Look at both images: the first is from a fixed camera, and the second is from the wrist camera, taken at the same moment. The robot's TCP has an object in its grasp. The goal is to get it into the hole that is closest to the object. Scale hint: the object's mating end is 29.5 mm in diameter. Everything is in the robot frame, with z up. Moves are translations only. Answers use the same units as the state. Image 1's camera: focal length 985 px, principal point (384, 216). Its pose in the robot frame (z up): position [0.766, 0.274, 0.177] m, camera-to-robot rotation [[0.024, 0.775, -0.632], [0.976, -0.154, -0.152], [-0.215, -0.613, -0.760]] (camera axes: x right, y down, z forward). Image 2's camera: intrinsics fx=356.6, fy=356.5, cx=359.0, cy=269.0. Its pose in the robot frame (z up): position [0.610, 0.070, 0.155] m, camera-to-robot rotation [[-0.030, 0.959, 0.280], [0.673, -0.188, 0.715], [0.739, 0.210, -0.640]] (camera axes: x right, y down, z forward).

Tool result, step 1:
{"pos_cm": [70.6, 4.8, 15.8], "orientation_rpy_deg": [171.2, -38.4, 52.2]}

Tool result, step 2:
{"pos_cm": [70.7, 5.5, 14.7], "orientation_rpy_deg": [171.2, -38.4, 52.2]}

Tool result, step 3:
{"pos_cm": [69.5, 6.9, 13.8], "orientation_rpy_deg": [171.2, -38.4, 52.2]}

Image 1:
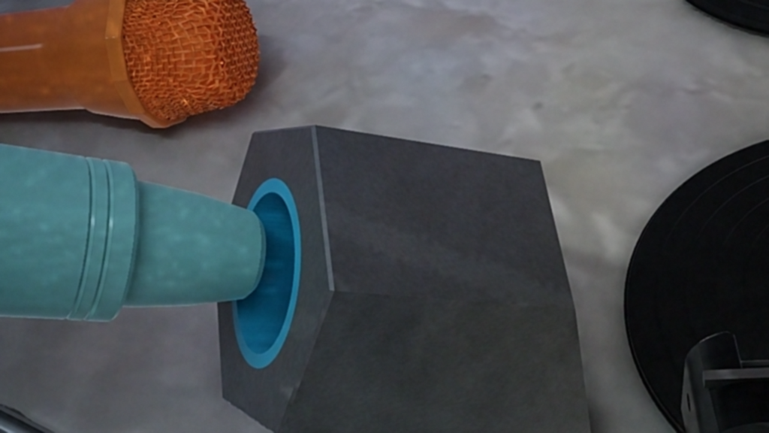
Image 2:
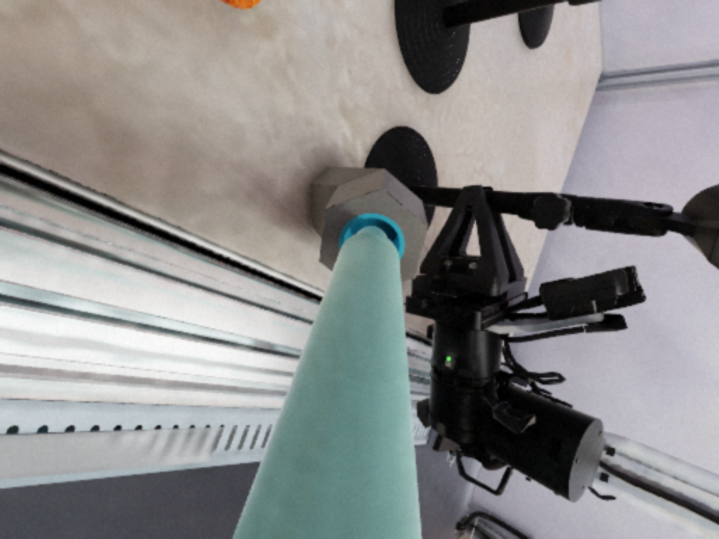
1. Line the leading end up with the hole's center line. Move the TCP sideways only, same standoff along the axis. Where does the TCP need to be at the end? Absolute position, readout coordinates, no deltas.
[69.9, 7.0, 13.8]

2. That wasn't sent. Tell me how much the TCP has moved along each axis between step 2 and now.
[-1.2, 1.4, -0.9]
